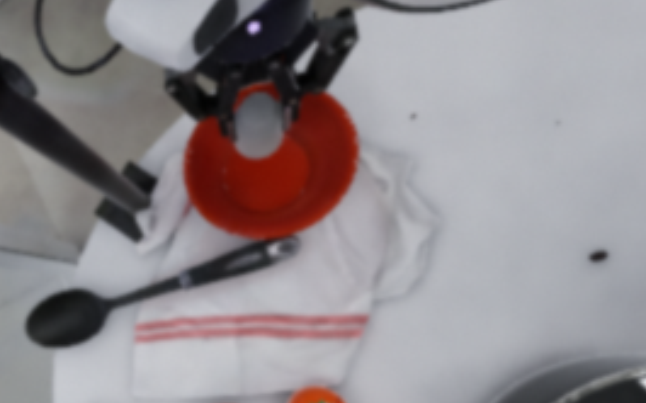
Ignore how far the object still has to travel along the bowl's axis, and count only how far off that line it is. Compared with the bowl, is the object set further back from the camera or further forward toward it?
Further back

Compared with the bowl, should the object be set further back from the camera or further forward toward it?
Further forward
